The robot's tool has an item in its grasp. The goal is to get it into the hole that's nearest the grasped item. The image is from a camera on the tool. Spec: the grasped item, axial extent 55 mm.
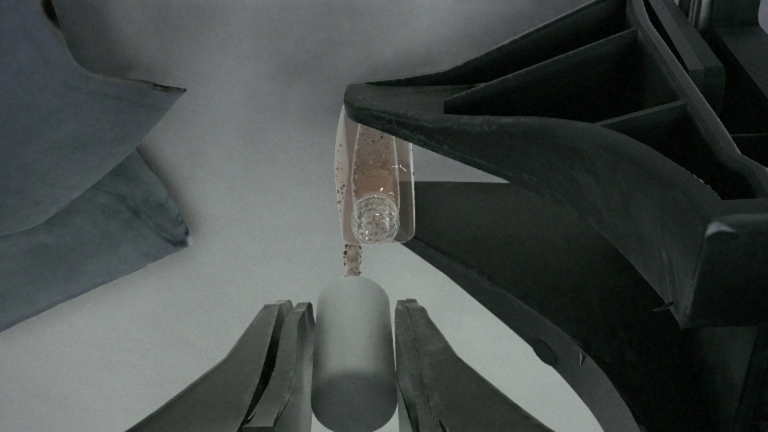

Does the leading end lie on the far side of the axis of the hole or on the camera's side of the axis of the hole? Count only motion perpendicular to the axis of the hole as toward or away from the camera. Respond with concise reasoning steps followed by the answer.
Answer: Leading end at (352, 247), hole at (374, 230)
Gap along the axis ≈ 10.7 mm
Pushed straight in, it lands at (354, 221)
Its miss has a component of 7.6 px towards the camera
Scale that way ≈ 3.37 px/mm
Offset = 7.6 / 3.37 = 2.3 mm
Answer: camera's side
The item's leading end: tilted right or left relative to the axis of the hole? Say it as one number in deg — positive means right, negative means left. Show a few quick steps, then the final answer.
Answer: Leading end at (352, 247)
50 mm back along its center line: (353, 389)
If it were straight, that would be at (336, 416)
The difference has a component of 15.6 px right
At about 5.77 px/mm, that's 15.6 / 5.77 = 2.7 mm
Its tail end leans asin(2.7 / 50) = 3° that way, so its leading end points left
Answer: -3
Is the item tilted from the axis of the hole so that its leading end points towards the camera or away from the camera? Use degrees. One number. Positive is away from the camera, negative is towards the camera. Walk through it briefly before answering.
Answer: If it were straight, the item would be seen about 37° from end-on
It's seen about 29° from end-on
Its tail end leans 37 - 29 = 8° towards the camera, so its leading end points away from the camera
Answer: +8
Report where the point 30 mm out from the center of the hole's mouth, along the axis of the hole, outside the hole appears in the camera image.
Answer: (370, 312)
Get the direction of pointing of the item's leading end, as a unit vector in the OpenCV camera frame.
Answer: [-0.04, -0.45, 0.89]
